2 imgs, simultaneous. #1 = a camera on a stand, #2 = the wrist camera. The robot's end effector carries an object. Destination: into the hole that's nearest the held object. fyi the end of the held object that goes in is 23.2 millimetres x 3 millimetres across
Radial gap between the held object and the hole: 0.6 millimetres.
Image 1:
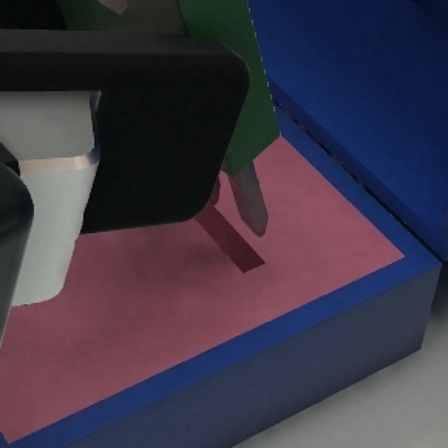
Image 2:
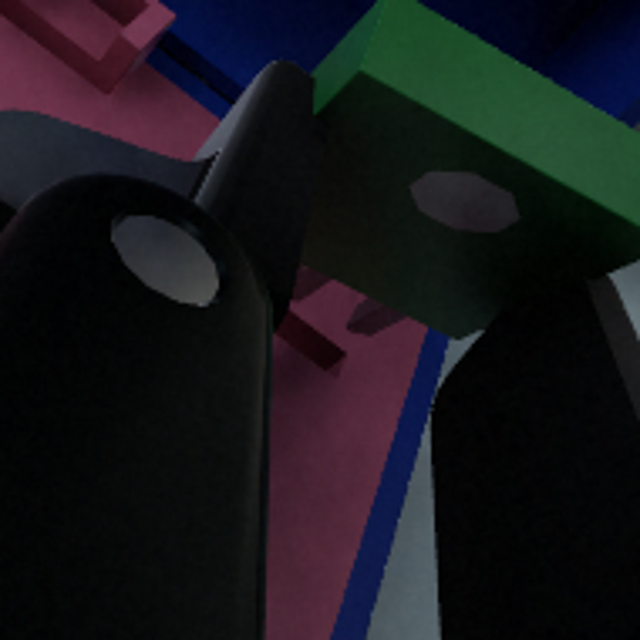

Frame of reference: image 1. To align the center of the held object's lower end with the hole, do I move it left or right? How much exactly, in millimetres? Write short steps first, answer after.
Leading end at (213, 202), hole at (209, 218)
Gap along the axis ≈ 3.2 mm
Pushed straight in, it lands at (213, 217)
Its miss has a component of 3.8 px right
Scale that way ≈ 6.6 px/mm
Offset = 3.8 / 6.6 = 0.6 mm
Final answer: Left, 0.6 mm
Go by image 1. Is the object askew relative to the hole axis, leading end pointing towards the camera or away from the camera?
Away
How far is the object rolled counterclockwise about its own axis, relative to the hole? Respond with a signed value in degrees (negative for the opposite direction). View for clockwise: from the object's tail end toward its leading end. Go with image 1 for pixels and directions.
11
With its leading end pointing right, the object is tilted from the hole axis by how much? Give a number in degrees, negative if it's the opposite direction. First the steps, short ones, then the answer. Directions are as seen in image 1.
Leading end at (213, 202)
30 mm back along its center line: (161, 52)
If it were straight, that would be at (217, 29)
The difference has a component of 55.2 px left
At about 7.84 px/mm, that's 55.2 / 7.84 = 7.0 mm
Its tail end leans asin(7.0 / 30) = 13° that way, so its leading end points right
Final answer: 13
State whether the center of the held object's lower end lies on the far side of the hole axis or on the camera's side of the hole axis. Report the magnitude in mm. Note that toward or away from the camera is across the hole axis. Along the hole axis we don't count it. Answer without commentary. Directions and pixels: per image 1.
Far side, 0.1 mm
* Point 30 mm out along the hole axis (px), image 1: (212, 50)
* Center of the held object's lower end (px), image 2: (281, 294)
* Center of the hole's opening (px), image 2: (264, 308)
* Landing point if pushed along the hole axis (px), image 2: (267, 306)
